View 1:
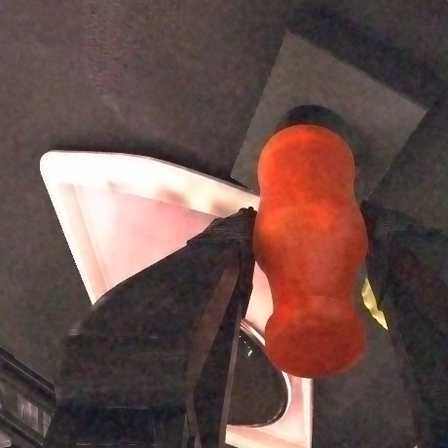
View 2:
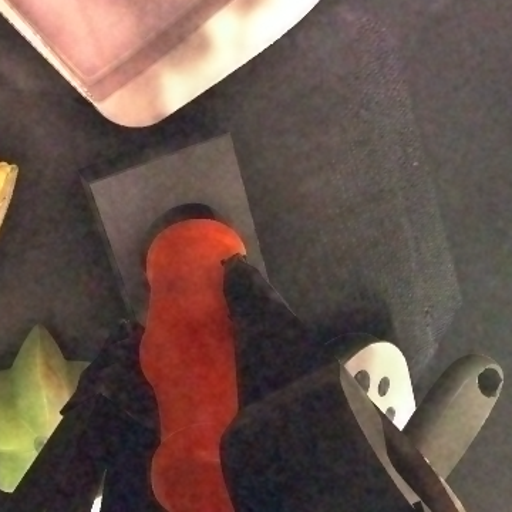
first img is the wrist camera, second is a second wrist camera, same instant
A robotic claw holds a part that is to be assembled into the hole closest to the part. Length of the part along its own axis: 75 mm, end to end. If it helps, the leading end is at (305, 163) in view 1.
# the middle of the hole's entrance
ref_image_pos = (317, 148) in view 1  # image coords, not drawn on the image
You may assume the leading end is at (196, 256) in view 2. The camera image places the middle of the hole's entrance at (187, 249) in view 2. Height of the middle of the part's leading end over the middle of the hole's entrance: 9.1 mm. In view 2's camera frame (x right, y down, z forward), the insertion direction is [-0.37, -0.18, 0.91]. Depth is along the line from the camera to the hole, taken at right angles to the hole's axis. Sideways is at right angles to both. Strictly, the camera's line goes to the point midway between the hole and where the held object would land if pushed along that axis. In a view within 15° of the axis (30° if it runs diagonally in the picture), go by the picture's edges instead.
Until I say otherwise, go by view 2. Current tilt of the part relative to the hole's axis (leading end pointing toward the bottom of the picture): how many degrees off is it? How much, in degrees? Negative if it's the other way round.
-15
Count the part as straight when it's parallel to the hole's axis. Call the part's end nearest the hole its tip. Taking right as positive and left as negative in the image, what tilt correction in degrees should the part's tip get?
-18°
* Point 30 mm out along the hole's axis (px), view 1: (280, 197)
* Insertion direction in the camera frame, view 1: [0.44, -0.57, 0.69]
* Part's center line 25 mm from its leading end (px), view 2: (199, 311)
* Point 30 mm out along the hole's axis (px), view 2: (222, 284)
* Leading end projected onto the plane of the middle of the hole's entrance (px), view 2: (187, 247)
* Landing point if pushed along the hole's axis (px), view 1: (316, 150)
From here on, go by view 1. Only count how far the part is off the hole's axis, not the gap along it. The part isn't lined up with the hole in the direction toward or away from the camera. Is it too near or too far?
Too far
